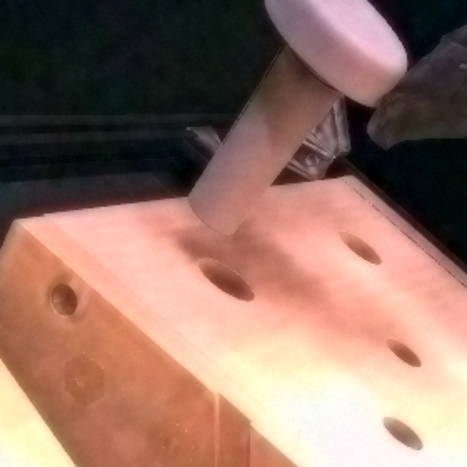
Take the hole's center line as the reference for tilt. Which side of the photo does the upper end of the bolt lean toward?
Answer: The right.
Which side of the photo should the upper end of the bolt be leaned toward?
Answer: The left.
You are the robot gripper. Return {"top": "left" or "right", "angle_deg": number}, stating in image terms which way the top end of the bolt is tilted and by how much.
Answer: {"top": "right", "angle_deg": 5}
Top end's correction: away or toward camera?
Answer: away
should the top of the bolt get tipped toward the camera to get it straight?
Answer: no
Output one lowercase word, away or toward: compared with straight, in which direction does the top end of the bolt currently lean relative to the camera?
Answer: toward
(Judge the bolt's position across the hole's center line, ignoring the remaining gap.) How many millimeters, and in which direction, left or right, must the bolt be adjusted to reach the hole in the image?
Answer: 11 mm, right
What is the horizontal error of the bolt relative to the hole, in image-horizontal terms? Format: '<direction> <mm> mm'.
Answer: left 11 mm
